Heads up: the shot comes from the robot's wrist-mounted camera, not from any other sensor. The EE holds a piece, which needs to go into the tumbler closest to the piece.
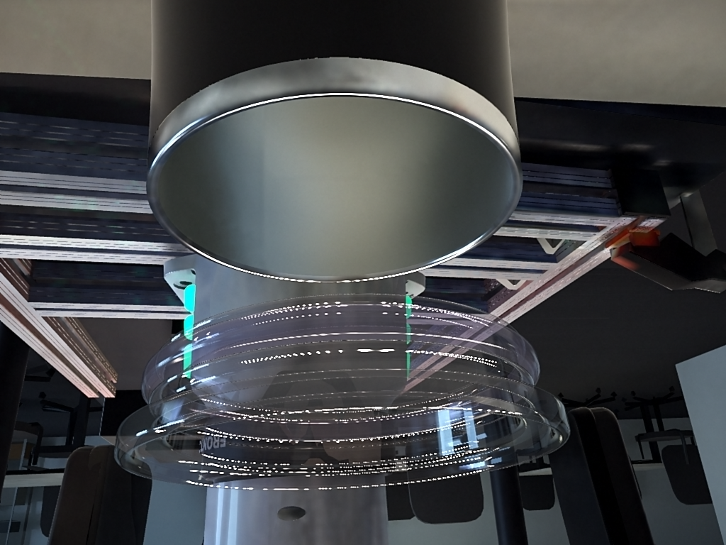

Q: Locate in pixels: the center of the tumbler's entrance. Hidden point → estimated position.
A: (338, 215)
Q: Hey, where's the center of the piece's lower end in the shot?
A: (343, 369)
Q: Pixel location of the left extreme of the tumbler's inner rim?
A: (164, 220)
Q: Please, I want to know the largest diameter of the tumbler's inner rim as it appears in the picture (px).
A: 352
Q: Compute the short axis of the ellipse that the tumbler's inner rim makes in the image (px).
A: 182
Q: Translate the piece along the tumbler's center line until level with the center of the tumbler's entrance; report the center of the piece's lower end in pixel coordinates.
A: (338, 216)
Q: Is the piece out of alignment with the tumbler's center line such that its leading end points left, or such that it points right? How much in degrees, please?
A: 0°
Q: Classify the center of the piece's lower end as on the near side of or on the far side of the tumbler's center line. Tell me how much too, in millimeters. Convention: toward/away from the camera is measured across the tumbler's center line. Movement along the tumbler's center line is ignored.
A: 0.6 mm to the far side
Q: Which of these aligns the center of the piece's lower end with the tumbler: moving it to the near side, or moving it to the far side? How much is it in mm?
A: 0.6 mm to the near side
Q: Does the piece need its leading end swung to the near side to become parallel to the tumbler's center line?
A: yes
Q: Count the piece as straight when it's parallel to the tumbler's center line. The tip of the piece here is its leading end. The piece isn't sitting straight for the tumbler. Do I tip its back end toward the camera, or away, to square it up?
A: Away
